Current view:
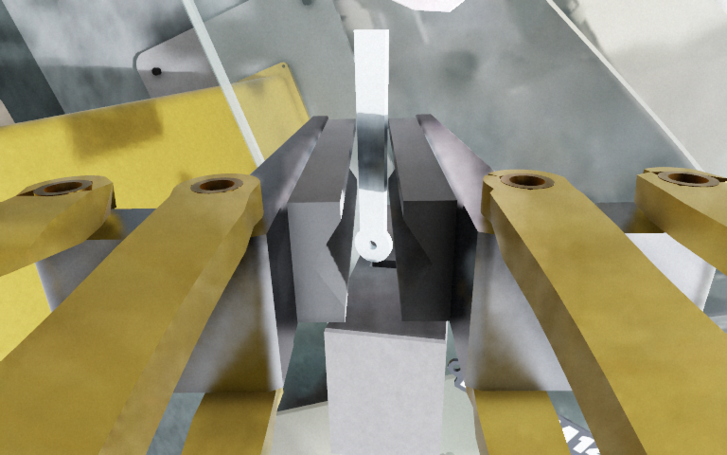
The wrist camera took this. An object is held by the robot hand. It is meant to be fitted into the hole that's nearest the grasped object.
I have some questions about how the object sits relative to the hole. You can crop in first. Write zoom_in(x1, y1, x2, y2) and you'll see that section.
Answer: zoom_in(280, 110, 460, 290)
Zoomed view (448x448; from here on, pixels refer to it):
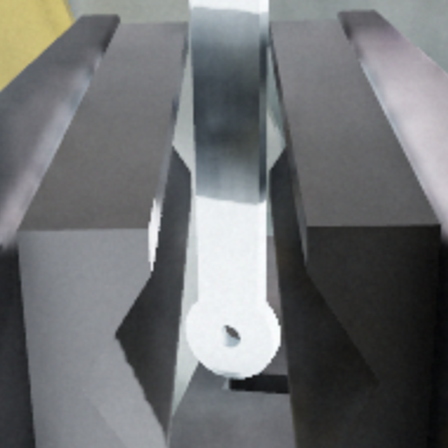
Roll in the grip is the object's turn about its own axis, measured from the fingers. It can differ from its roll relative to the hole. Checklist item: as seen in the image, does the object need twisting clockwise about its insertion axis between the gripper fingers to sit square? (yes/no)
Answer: No
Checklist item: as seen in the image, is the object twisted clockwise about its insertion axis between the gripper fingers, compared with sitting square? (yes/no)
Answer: Yes
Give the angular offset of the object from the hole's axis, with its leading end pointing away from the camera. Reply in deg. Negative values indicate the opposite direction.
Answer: 4
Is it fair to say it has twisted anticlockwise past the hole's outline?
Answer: No
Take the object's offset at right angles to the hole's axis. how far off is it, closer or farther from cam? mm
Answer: farther, 3 mm
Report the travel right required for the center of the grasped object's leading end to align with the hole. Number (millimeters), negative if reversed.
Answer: 6
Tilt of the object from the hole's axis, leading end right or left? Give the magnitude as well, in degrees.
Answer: 0°
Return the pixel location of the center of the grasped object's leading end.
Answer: [232, 372]
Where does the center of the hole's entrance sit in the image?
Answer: [282, 384]
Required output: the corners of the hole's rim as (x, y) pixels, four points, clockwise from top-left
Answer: [229, 371], [342, 379], [338, 398], [221, 389]
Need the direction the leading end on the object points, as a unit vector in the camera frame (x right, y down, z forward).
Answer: [0.02, 0.90, 0.44]
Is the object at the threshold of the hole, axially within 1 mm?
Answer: Yes
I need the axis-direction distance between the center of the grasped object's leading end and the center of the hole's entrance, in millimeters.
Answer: 0
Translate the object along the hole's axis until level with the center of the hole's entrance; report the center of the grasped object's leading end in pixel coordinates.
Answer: [232, 374]
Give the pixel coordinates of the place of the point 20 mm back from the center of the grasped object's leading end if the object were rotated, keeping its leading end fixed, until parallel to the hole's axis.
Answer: [231, 221]
